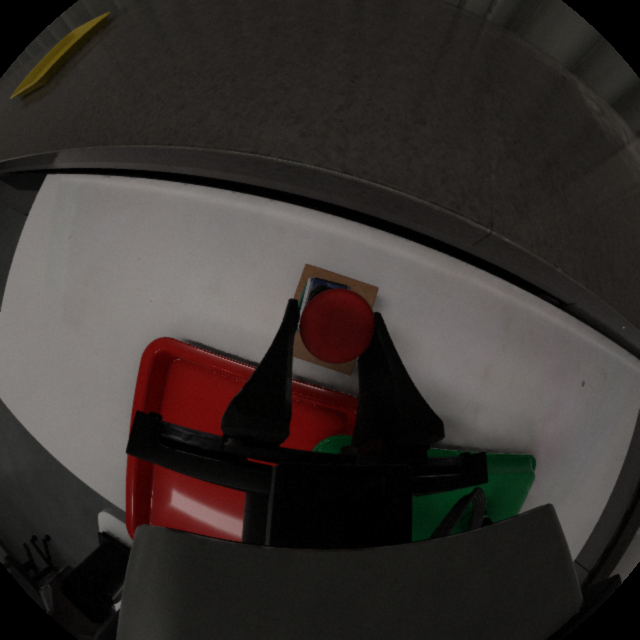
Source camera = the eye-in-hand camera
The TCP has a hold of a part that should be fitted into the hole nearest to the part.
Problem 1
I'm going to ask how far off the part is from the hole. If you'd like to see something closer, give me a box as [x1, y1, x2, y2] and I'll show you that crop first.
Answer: [230, 180, 390, 340]
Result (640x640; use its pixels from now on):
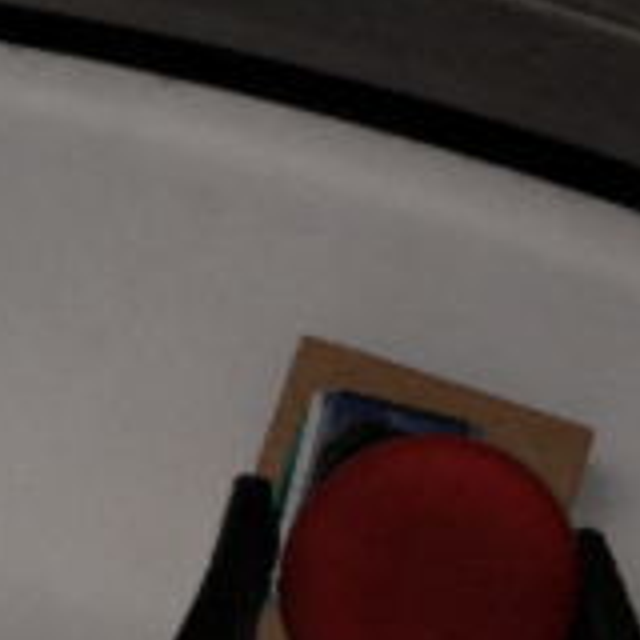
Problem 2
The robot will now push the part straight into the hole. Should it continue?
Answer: Not yet. Swing the part's top 7 degrees to the left and 17 degrees toward the top of the picture, pivoting on its leading end. Roll it 5 degrees clockwise, as seen from its top. Move the part 0.36 cm to the left. Then slide it straight in.
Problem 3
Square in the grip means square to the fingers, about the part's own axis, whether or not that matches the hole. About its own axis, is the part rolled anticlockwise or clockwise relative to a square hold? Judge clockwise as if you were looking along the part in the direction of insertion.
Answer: Clockwise
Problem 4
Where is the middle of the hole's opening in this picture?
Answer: [348, 520]
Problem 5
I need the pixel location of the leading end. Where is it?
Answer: [365, 499]
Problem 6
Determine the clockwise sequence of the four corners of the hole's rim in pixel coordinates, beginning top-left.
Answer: [309, 409], [447, 454], [387, 634], [248, 587]
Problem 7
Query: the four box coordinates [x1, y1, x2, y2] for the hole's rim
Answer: [248, 409, 447, 634]
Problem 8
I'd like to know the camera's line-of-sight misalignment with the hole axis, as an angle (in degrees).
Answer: 7
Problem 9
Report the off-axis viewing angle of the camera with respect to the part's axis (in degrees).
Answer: 12
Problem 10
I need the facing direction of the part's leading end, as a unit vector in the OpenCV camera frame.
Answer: [-0.12, -0.21, 0.97]
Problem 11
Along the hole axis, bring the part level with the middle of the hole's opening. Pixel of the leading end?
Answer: [364, 523]
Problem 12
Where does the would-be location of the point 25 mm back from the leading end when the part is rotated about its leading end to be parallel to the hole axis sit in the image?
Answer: [366, 478]
